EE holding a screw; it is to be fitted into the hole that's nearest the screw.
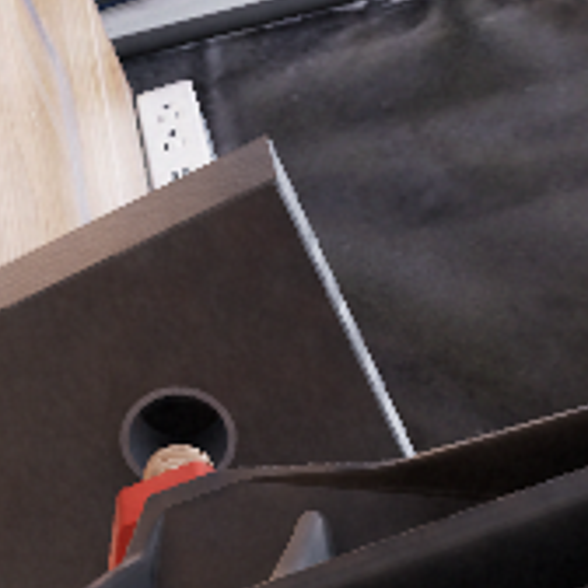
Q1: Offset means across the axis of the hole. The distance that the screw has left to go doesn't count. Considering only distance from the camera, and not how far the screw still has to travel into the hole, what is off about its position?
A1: It is too far from the camera

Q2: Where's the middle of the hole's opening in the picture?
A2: (178, 439)

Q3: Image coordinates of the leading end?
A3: (178, 474)

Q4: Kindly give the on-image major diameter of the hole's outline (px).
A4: 100 px

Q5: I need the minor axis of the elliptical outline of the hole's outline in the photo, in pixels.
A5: 89 px

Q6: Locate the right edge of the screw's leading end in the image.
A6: (213, 474)

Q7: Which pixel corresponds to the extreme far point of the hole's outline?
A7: (176, 483)

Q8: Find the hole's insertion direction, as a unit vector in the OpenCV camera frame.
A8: [0.00, -0.45, 0.89]

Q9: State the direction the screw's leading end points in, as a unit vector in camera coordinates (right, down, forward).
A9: [-0.08, -0.40, 0.91]

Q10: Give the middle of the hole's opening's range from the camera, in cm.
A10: 20.6 cm

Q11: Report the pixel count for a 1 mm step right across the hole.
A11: 5.6

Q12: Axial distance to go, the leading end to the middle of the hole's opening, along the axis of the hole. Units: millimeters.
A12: 6.9 mm

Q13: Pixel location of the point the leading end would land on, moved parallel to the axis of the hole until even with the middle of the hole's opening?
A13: (179, 456)

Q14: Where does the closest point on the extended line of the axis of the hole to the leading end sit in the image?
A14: (177, 458)

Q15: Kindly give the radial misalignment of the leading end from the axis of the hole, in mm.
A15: 3.2 mm
